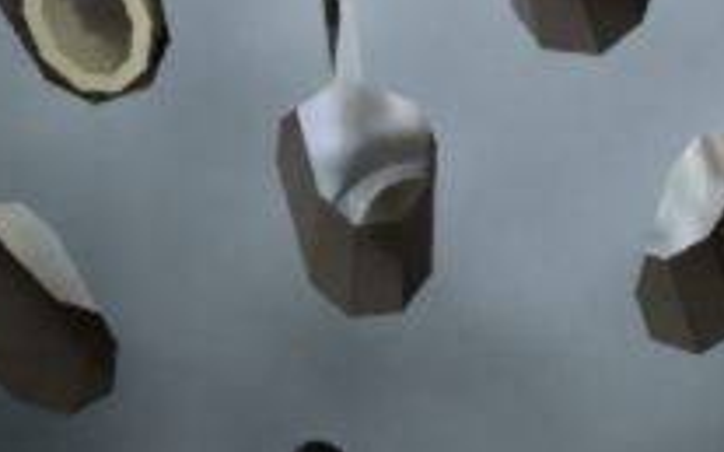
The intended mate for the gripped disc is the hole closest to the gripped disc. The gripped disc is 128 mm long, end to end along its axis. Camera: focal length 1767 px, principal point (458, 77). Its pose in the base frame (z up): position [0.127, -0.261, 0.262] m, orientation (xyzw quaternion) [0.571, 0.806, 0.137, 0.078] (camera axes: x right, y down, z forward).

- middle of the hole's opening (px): (422, 266)
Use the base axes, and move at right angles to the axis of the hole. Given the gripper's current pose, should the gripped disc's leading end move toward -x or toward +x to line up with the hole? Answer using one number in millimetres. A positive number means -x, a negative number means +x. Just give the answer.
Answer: -4.8
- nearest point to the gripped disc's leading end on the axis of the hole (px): (422, 276)
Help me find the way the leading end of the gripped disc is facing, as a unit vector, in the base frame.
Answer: [-0.02, -0.01, -1.00]
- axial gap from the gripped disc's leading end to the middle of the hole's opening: 2.6 mm
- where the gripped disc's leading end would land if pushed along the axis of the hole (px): (420, 223)
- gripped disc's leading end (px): (420, 232)
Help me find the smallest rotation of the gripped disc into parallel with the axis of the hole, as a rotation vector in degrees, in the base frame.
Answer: [1, -1, 0]
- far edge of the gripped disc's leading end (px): (421, 288)
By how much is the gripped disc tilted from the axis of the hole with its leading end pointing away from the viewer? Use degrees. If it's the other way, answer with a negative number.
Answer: -1
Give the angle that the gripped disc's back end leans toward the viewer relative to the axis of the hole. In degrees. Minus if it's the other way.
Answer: -1
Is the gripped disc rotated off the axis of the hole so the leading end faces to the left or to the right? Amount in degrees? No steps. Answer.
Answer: 0 degrees
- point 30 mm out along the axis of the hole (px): (425, 398)
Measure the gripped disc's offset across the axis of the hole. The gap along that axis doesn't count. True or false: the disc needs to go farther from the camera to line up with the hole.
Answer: True
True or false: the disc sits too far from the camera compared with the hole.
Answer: False
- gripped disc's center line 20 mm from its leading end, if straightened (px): (422, 314)
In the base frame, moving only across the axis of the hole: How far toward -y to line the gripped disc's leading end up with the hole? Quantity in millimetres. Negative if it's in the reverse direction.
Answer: -1.9
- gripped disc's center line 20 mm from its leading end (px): (423, 318)
